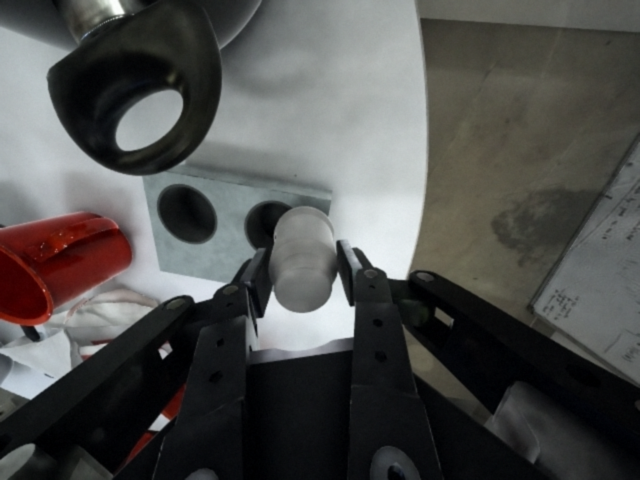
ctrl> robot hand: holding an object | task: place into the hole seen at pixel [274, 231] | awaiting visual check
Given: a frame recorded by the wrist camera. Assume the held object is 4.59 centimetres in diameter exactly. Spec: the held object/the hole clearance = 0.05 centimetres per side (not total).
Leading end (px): (304, 234)
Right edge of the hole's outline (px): (303, 232)
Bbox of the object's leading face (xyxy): [275, 205, 333, 260]
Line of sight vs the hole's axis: 27°
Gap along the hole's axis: 5.3 mm
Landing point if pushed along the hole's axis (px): (305, 232)
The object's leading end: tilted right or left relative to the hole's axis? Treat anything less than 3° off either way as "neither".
Left
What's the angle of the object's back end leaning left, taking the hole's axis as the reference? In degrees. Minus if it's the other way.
-9
